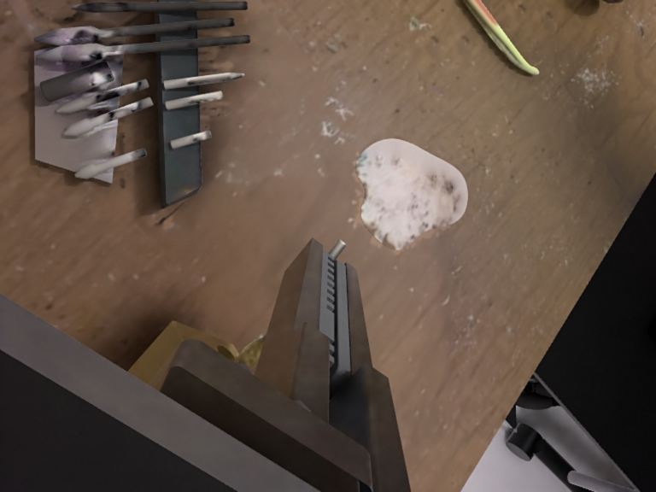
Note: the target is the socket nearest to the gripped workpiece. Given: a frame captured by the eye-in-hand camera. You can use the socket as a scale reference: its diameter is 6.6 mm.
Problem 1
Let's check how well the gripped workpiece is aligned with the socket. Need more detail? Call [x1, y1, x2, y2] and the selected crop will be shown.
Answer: [200, 320, 300, 420]
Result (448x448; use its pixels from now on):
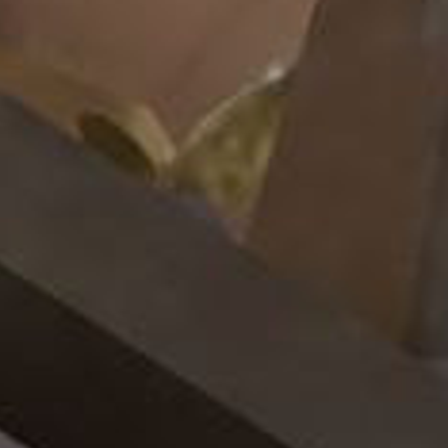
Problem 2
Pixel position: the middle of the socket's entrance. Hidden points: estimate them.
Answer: [118, 149]
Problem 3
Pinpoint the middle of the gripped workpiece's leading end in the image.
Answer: [188, 212]
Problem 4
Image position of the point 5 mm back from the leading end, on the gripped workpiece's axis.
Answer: [235, 150]
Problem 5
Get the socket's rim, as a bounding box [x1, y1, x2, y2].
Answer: [76, 112, 158, 187]
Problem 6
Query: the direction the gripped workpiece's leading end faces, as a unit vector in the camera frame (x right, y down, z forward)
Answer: [-0.60, 0.78, 0.15]
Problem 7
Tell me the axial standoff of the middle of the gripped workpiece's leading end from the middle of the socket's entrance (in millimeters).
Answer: 1.4 mm
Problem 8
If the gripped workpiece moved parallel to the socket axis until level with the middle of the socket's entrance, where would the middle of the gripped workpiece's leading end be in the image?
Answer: [173, 228]
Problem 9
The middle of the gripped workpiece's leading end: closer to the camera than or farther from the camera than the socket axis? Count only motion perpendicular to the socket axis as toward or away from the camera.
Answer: Closer
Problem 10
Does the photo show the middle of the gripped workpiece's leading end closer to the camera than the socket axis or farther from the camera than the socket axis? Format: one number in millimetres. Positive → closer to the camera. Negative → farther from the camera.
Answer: 3.6
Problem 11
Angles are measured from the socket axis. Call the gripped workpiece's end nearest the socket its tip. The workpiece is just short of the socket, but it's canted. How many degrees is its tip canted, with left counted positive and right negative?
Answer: -5°
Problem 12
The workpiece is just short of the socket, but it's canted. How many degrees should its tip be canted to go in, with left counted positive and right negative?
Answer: +5°
